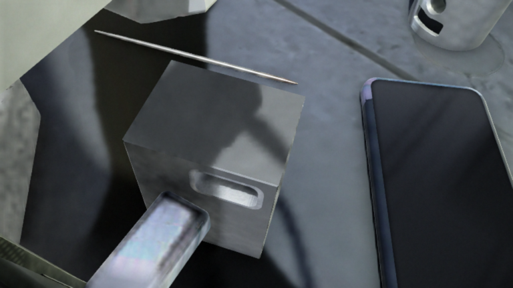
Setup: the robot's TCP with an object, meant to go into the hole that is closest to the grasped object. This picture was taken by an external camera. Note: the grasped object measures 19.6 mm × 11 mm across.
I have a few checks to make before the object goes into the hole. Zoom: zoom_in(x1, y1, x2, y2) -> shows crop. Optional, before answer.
zoom_in(90, 78, 300, 288)
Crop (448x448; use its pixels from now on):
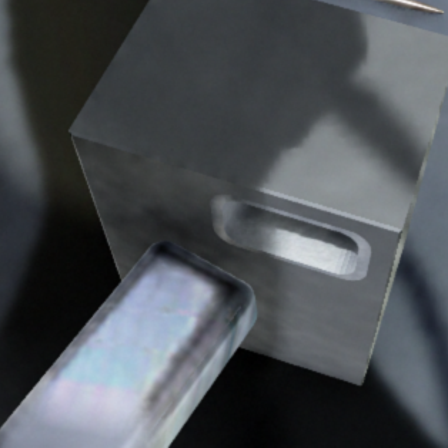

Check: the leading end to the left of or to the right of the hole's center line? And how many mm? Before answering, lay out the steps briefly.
Leading end at (212, 271), hole at (289, 239)
Gap along the axis ≈ 9.6 mm
Pushed straight in, it lands at (234, 222)
Its miss has a component of 57.3 px to the left
Scale that way ≈ 6.04 px/mm
Offset = 57.3 / 6.04 = 9.5 mm
So: 9.5 mm left

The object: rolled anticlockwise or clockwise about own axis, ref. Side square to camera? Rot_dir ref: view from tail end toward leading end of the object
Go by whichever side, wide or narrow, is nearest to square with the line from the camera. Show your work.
Across its leading end, its midline runs from (165, 245) to (261, 299)
Square to the camera, that would run from (165, 236) to (259, 306)
So it's rolled about 22° anticlockwise
So: anticlockwise

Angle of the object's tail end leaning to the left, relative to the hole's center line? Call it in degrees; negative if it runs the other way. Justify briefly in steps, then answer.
Leading end at (212, 271)
20 mm back along its center line: (133, 376)
If it were straight, that would be at (160, 389)
The difference has a component of 31.0 px to the left
At about 6.83 px/mm, that's 31.0 / 6.83 = 4.5 mm
Its tail end leans asin(4.5 / 20) = 13° that way, so its leading end points to the right
So: 13

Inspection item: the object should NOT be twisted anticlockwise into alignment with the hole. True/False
True

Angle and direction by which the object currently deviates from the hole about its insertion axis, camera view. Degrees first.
3° counterclockwise

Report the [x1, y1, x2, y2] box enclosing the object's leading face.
[162, 234, 262, 308]

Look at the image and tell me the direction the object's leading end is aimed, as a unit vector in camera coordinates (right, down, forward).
[0.50, -0.70, 0.51]
